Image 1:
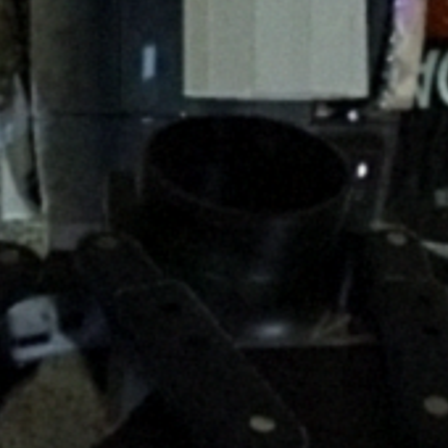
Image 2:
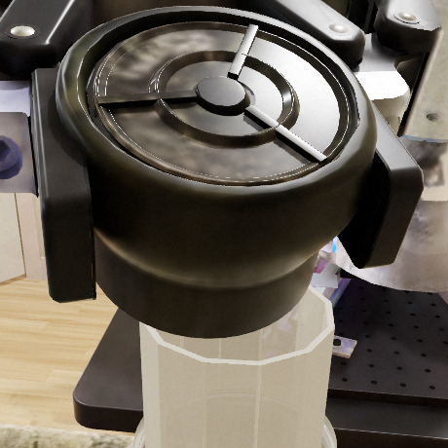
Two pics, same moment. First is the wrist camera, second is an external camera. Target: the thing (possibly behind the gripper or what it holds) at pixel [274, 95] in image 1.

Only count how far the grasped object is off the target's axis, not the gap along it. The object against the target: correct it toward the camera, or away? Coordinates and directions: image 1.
away
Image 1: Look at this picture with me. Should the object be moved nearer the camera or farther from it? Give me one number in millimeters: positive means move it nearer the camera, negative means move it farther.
-6.4 mm
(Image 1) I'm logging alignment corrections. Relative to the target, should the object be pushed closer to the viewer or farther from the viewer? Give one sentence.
It should be pushed farther from the viewer.
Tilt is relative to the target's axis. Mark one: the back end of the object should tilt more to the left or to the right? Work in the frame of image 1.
right
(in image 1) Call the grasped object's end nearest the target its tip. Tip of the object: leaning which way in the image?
Right
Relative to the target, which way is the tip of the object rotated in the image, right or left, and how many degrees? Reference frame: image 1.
Right, 7.2 degrees
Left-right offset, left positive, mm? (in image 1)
5.2 mm
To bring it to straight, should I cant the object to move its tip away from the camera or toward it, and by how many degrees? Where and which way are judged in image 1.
Tip away from the camera, 24.9°
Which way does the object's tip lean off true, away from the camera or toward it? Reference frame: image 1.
Toward
